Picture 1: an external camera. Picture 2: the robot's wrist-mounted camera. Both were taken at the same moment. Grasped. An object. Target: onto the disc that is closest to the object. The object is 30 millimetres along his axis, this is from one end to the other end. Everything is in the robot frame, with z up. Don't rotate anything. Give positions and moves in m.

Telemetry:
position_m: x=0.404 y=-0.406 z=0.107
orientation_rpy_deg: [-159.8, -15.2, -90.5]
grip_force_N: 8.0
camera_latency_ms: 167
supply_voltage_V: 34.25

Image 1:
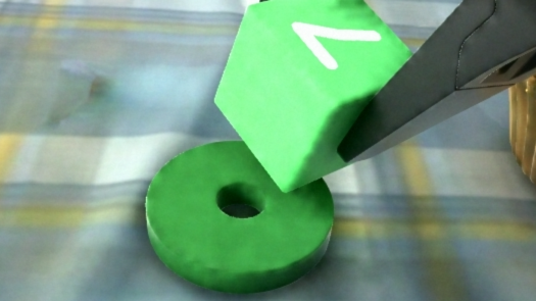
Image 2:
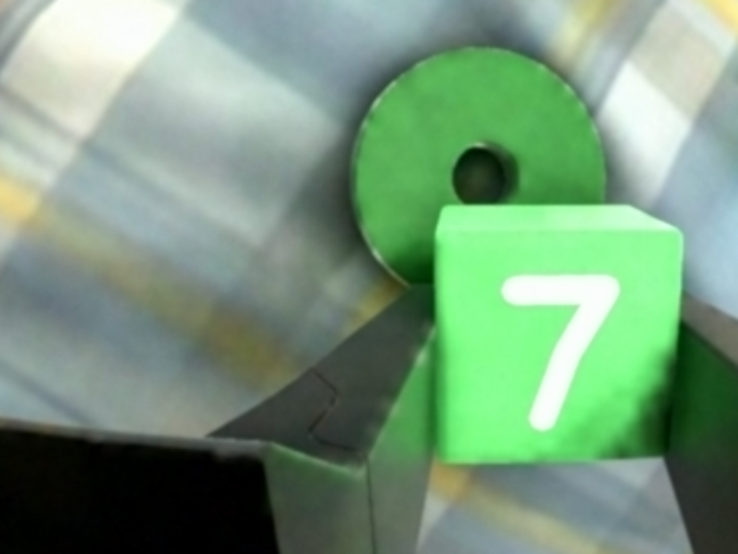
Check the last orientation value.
[-159.8, -15.2, -90.5]
